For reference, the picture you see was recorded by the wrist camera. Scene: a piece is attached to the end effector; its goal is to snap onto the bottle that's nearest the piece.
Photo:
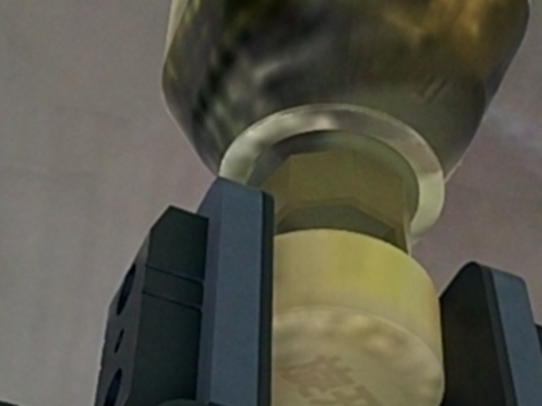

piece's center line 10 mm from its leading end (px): x=322, y=361
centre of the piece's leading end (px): x=325, y=300
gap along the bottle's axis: 22.8 mm
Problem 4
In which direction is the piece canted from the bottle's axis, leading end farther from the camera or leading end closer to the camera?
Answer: closer
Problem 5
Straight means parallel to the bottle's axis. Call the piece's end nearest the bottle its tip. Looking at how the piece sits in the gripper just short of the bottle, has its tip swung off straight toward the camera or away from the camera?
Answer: Its tip has swung 2° toward the camera.
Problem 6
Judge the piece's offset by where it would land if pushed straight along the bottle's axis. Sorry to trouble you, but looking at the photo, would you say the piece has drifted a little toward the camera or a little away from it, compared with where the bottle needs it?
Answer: toward
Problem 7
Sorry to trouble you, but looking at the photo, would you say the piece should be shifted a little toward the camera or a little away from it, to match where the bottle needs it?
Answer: away
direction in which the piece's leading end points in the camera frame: [0.03, -0.71, 0.70]
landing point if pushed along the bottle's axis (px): x=331, y=182
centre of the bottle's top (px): x=331, y=253
